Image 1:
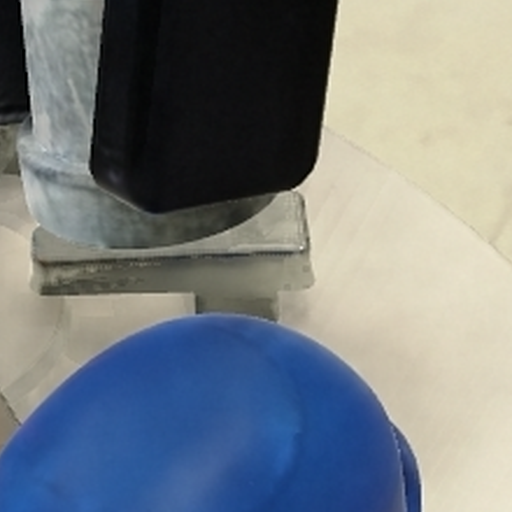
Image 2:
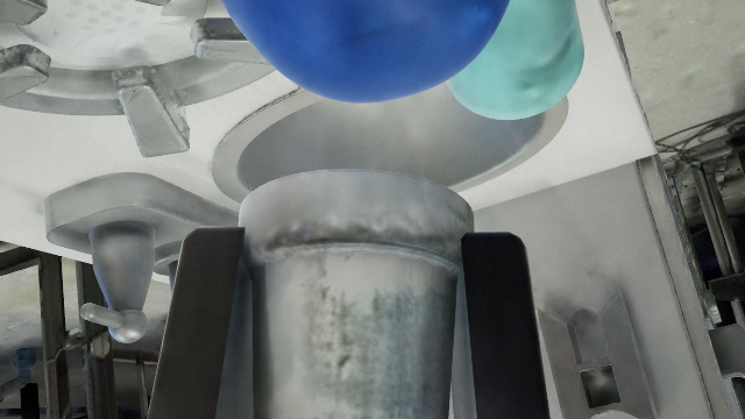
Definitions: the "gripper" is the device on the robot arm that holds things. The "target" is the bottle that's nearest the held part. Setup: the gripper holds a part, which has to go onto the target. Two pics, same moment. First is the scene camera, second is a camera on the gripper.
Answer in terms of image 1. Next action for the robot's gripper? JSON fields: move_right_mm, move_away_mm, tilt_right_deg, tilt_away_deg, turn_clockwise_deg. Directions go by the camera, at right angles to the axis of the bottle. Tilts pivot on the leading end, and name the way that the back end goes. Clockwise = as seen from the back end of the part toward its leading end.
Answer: {"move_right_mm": 2.3, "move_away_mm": -7.3, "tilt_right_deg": 4, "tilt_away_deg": -11, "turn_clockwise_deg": 0}
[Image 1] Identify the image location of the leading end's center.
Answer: x=157, y=187
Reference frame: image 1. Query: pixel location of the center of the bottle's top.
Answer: x=192, y=372
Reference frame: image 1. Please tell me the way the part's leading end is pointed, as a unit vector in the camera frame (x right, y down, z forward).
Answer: [0.08, 0.82, 0.57]
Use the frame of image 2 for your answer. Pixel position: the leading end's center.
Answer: x=357, y=215
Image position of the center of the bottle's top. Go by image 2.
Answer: x=390, y=69
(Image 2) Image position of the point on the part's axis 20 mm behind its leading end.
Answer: x=351, y=399
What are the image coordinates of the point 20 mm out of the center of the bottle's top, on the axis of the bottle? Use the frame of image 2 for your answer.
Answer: x=423, y=226
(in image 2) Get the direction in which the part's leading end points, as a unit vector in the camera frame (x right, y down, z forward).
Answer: [0.02, -0.93, 0.38]
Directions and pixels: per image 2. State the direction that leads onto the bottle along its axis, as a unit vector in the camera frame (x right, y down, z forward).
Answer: [-0.18, -0.93, 0.33]
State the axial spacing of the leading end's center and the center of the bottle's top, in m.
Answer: 0.018 m
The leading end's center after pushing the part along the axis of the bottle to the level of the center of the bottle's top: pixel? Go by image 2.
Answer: x=329, y=69
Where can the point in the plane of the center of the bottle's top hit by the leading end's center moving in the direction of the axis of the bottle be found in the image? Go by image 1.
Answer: x=167, y=325
